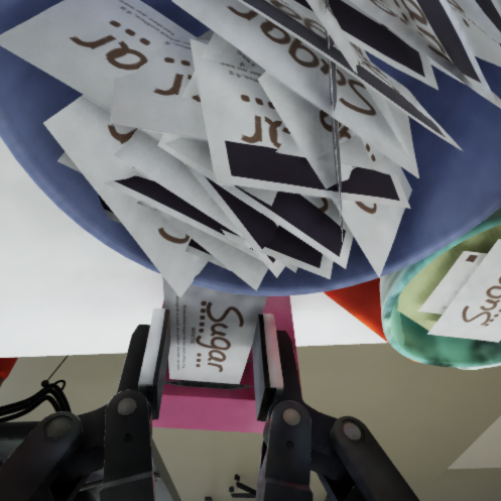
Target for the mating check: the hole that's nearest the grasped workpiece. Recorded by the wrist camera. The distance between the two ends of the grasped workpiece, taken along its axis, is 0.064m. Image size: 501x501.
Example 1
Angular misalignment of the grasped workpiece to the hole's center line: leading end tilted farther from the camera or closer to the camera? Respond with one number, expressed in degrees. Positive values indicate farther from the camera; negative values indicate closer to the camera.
-8
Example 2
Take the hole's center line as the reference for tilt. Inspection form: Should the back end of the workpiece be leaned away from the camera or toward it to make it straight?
The back end should be leaned 8° toward the camera.
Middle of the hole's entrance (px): (205, 384)
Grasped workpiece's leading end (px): (204, 381)
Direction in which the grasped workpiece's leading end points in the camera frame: [-0.15, 0.83, 0.54]
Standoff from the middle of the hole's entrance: 2 mm
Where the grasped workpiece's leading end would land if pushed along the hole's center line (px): (204, 384)
